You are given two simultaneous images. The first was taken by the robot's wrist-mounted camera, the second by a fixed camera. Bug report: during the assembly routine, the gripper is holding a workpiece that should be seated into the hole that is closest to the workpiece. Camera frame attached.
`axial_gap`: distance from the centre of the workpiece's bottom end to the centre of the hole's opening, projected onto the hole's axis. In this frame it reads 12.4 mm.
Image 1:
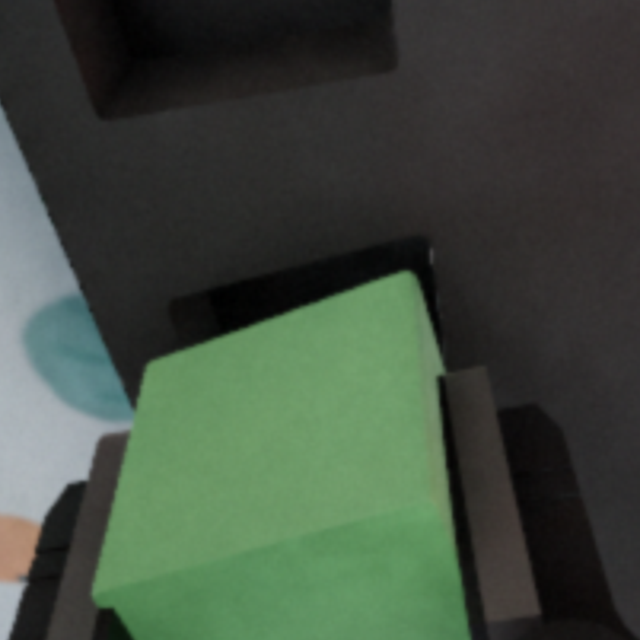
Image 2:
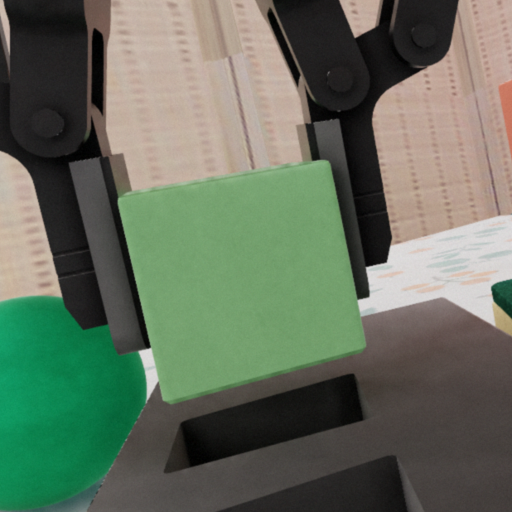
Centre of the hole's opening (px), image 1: (319, 368)
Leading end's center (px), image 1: (315, 410)
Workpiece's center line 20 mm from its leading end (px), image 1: (314, 518)
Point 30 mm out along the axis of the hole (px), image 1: (314, 509)
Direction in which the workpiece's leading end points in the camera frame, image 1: [-0.02, -0.66, 0.75]
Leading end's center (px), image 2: (260, 357)
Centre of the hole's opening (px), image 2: (271, 416)
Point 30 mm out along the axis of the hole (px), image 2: (241, 275)
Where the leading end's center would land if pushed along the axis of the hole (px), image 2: (272, 414)
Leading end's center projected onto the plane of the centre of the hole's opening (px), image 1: (317, 359)
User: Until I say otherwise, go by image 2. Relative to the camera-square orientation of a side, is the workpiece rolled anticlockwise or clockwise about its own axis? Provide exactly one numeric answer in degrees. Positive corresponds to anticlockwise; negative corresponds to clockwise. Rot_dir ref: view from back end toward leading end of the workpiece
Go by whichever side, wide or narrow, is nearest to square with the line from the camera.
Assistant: 4
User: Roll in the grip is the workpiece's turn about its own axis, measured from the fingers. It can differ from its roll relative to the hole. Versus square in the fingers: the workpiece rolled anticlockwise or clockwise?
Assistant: Anticlockwise
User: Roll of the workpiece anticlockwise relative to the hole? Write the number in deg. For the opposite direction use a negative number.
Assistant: 6
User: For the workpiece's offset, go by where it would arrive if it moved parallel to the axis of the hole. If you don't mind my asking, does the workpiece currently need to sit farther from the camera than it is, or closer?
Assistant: closer
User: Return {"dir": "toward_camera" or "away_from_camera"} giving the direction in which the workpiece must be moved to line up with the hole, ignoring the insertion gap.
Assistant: {"dir": "toward_camera"}
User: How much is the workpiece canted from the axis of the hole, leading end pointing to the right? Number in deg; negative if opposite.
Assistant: 0
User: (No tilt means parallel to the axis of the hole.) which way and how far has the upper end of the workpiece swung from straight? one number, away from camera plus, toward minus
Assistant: -3°
